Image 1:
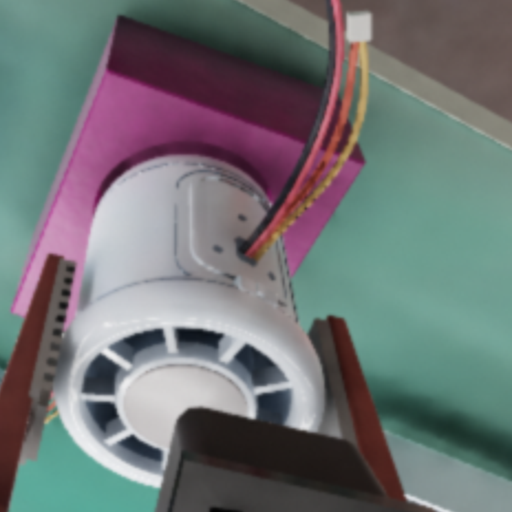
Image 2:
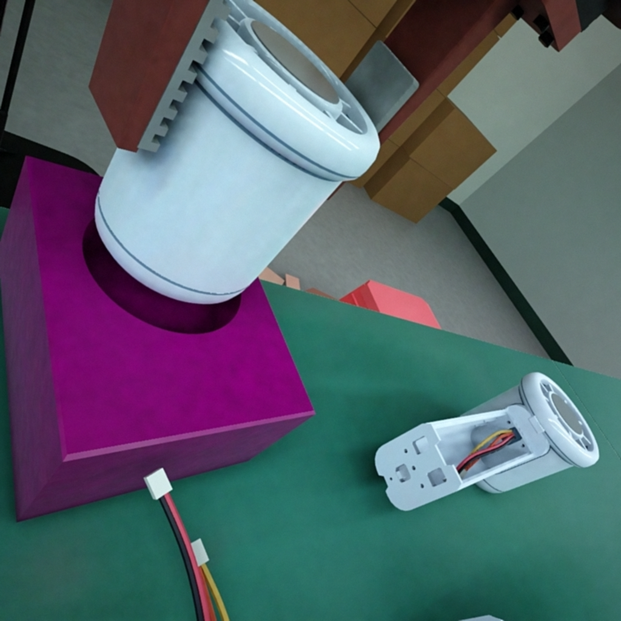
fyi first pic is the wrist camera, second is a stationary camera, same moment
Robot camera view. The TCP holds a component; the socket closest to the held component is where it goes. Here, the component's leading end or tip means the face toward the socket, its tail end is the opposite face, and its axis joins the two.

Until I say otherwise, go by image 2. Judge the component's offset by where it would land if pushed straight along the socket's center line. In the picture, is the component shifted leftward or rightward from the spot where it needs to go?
It's shifted leftward.
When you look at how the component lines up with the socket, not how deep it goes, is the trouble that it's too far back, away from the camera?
Yes
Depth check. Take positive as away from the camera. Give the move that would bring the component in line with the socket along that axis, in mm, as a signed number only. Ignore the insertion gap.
-1.8
